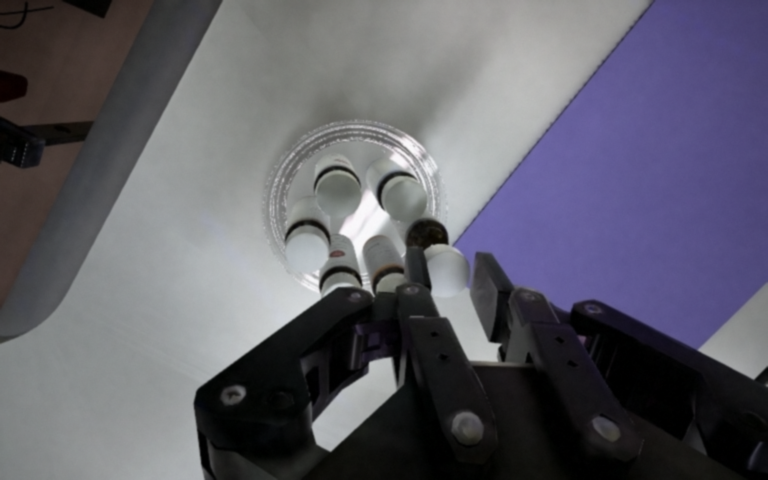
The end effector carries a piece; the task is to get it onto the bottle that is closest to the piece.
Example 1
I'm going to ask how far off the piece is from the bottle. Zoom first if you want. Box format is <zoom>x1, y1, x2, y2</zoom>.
<zoom>380, 190, 490, 300</zoom>
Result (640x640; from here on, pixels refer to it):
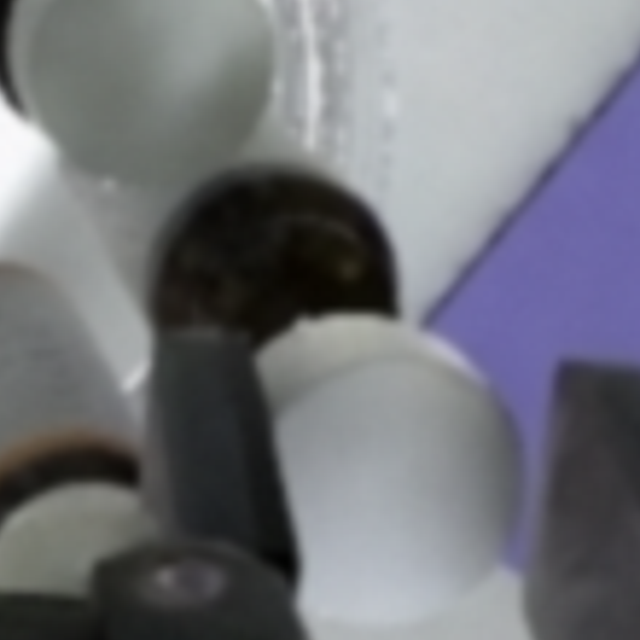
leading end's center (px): [345, 439]
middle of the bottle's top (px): [303, 329]
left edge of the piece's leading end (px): [216, 444]
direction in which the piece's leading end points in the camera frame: [-0.10, -0.23, 0.97]
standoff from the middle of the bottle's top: 27.0 mm
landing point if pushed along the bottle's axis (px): [261, 325]
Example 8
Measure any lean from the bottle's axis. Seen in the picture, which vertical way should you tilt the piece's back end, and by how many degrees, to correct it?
Down, 6°
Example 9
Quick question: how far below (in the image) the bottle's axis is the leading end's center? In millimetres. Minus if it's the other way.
-0.6
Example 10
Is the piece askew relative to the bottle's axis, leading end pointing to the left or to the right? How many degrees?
right, 3°
